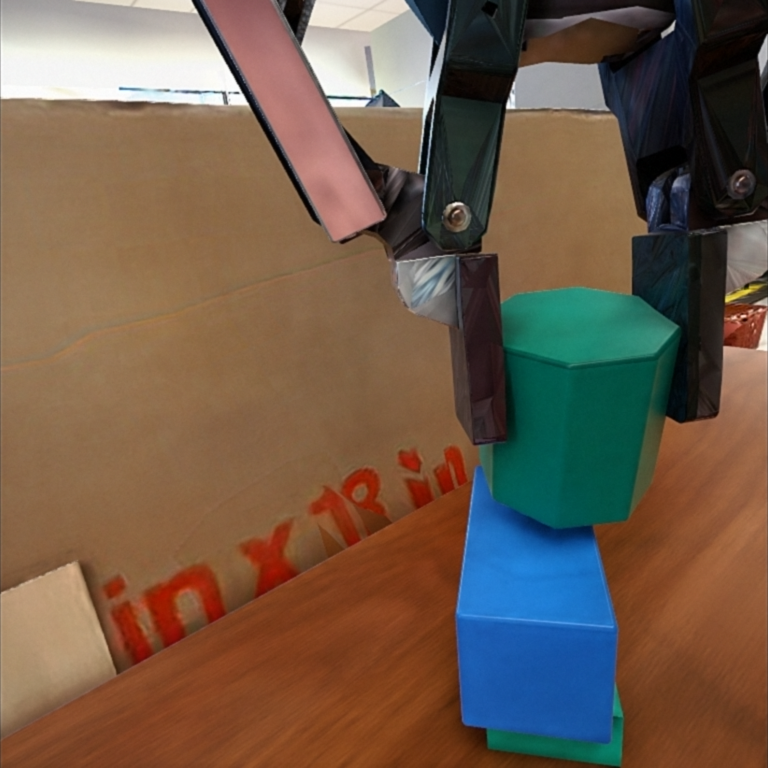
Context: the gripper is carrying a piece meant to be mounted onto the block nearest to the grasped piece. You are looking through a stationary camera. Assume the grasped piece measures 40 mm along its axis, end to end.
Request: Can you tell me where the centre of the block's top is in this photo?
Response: [528, 525]

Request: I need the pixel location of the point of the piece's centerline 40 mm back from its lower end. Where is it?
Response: [575, 320]

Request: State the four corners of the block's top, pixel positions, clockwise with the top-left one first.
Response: [474, 463], [579, 465], [620, 629], [454, 615]

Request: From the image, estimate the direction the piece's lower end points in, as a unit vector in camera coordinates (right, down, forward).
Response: [0.10, 0.86, 0.50]

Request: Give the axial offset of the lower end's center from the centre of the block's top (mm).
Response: 8.7 mm

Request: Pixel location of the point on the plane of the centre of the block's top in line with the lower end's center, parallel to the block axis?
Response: [560, 501]

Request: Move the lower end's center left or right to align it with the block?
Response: Left

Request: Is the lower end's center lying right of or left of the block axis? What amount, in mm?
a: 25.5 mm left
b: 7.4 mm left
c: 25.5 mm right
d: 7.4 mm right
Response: d

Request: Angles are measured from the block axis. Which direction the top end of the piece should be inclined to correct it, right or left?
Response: It should be inclined to the left.

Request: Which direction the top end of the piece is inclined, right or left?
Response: It is inclined to the right.

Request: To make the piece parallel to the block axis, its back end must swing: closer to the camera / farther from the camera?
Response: Farther

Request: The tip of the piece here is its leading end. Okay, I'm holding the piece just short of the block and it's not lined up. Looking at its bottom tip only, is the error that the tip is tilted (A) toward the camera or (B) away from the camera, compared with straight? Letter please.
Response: B

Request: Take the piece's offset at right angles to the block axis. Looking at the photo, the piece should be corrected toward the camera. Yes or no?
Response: Yes

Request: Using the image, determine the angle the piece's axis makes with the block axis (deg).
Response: 11.0°
